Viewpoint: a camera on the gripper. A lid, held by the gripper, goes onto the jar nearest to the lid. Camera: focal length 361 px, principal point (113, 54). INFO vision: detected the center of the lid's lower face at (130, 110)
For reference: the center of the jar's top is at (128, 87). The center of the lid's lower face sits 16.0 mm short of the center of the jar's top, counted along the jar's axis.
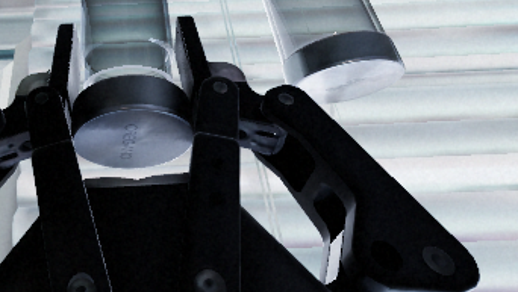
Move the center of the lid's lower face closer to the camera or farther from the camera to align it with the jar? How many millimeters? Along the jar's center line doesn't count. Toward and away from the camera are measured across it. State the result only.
farther, 12.7 mm
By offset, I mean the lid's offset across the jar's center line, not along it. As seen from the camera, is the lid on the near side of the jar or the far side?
near
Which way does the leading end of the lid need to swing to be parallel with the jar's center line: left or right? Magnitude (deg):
right, 0.3 degrees
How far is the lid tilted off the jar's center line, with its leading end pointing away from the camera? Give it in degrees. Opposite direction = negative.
+11.1
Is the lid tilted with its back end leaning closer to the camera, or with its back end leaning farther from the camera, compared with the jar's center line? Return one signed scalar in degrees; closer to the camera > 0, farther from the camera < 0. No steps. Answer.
+11.1
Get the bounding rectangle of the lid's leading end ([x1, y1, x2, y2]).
[72, 73, 190, 139]
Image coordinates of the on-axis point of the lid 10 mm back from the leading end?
(132, 134)
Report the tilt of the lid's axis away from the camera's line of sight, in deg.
56.9 degrees
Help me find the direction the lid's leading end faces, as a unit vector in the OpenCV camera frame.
[-0.02, -0.74, 0.67]
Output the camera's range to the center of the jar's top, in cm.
15.7 cm
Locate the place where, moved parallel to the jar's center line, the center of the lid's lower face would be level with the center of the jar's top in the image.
(128, 73)
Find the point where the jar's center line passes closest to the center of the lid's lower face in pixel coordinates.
(130, 122)
